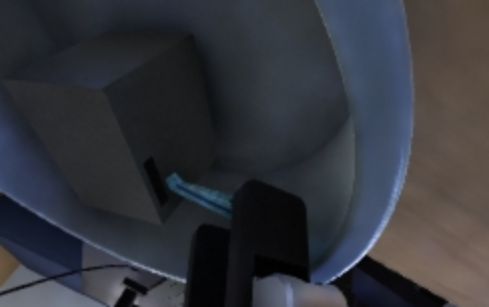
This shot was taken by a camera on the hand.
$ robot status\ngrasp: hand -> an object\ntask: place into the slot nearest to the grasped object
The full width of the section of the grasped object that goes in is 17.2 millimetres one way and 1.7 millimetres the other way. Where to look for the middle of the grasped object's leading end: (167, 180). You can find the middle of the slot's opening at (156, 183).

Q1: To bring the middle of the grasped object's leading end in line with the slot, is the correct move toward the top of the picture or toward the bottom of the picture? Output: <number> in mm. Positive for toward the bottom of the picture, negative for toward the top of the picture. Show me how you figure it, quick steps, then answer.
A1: Leading end at (167, 180), slot at (156, 183)
Gap along the axis ≈ 2.8 mm
Pushed straight in, it lands at (160, 179)
Its miss has a component of 4.6 px toward the top of the picture
Scale that way ≈ 2.74 px/mm
Offset = 4.6 / 2.74 = 1.7 mm
Answer: 1.7
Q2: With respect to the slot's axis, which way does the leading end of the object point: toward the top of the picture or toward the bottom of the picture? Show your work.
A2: Leading end at (167, 180)
50 mm back along its center line: (292, 234)
If it were straight, that would be at (300, 208)
The difference has a component of 26.7 px toward the bottom of the picture
At about 3.19 px/mm, that's 26.7 / 3.19 = 8.4 mm
Its back end leans asin(8.4 / 50) = 10° that way, so its leading end points toward the top of the picture
Answer: up
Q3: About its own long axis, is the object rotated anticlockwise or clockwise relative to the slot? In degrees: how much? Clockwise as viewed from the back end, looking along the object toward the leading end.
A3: clockwise, 4°
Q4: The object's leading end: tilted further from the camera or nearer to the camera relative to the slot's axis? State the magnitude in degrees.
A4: nearer, 1°
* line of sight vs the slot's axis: 53°
